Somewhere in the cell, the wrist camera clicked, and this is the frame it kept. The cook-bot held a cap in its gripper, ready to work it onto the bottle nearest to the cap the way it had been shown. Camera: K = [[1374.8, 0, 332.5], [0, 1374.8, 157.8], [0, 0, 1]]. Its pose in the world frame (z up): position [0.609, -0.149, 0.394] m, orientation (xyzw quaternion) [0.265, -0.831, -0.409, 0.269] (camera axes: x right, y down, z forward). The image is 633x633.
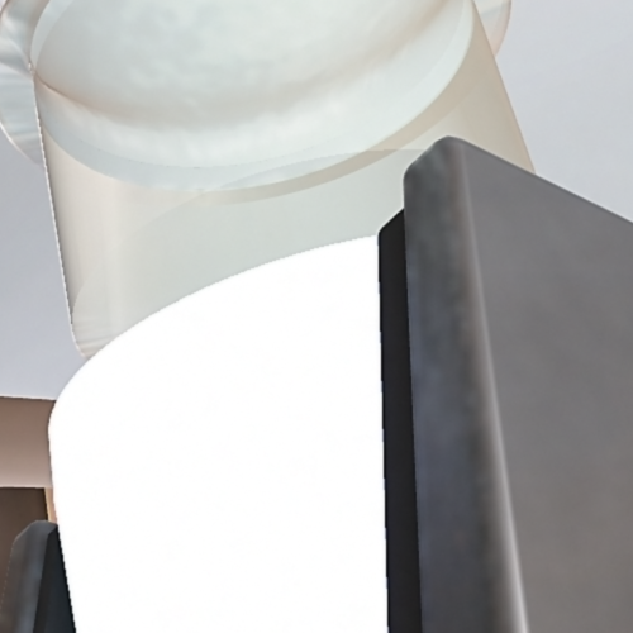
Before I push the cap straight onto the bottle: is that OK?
Yes. It's lined up and straight, so push it straight on.
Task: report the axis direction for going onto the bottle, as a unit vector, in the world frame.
[0.00, 0.00, -1.00]
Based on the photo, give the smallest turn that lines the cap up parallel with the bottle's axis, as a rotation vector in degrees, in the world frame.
[-1, 1, 0]
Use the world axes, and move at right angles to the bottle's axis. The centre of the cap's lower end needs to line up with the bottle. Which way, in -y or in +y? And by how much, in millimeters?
0 mm
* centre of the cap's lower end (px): (339, 380)
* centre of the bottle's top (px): (316, 290)
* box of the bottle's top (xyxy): [71, 150, 551, 398]
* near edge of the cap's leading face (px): (305, 250)
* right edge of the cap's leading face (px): (614, 301)
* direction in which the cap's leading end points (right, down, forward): [-0.25, -0.82, 0.51]
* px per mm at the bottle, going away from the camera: 6.6
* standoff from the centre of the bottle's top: 7 mm
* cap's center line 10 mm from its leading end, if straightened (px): (377, 529)
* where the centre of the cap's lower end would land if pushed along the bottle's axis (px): (315, 290)
